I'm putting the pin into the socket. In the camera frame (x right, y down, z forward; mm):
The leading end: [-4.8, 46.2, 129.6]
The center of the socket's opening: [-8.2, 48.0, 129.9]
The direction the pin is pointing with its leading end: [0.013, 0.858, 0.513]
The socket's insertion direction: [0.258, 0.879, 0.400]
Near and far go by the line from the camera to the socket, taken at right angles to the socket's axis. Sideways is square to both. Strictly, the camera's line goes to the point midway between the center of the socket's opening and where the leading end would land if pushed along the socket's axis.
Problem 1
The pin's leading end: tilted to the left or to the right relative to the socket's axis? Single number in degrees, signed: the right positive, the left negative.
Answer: -11.5
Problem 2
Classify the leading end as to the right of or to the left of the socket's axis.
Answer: right
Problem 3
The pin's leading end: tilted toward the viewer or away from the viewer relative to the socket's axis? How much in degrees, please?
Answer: 10.6° away
